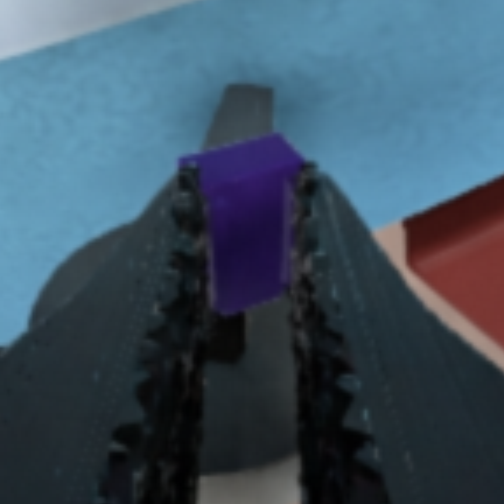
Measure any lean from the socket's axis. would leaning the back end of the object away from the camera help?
no
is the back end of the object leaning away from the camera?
yes
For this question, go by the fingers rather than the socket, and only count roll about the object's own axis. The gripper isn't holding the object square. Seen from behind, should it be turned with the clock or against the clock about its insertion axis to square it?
It should be turned with the clock.
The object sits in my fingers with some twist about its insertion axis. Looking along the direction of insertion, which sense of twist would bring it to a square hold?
Clockwise
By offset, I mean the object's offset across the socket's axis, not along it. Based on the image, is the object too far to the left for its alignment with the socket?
No
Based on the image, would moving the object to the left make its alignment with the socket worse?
No
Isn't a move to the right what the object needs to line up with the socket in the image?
No
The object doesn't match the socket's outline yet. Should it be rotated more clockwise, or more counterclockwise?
It should be rotated more clockwise.
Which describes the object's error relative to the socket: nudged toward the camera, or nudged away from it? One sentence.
It's nudged toward the camera.
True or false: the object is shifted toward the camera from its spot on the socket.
True
